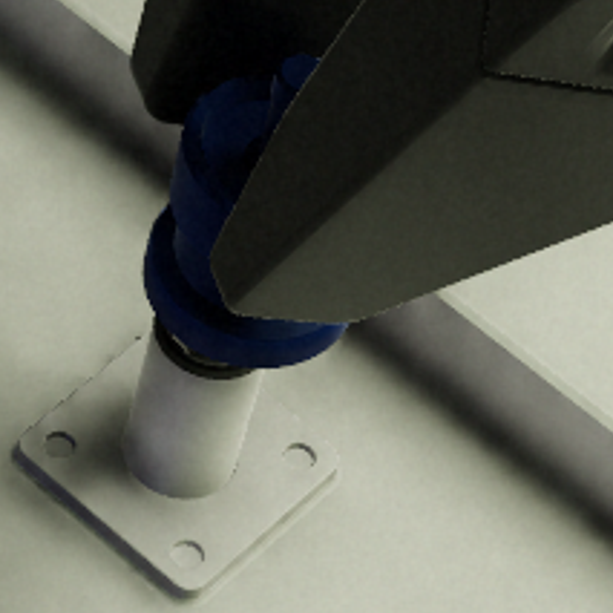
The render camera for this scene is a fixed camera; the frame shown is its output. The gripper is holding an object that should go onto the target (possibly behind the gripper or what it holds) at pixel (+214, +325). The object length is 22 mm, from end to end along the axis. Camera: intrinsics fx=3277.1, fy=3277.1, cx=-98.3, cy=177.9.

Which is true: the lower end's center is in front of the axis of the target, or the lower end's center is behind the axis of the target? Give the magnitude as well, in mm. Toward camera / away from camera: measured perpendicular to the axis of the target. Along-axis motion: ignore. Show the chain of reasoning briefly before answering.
Lower end at (247, 286), target at (214, 325)
Gap along the axis ≈ 6.1 mm
Pushed straight on, it lands at (232, 339)
Its miss has a component of 8.8 px toward the viewer
Scale that way ≈ 11.52 px/mm
Offset = 8.8 / 11.52 = 0.8 mm
Answer: In front, 0.8 mm
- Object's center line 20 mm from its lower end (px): (300, 91)
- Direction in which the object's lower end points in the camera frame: [-0.08, 0.63, 0.77]
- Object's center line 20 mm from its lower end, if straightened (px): (303, 93)
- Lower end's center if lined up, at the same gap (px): (229, 272)
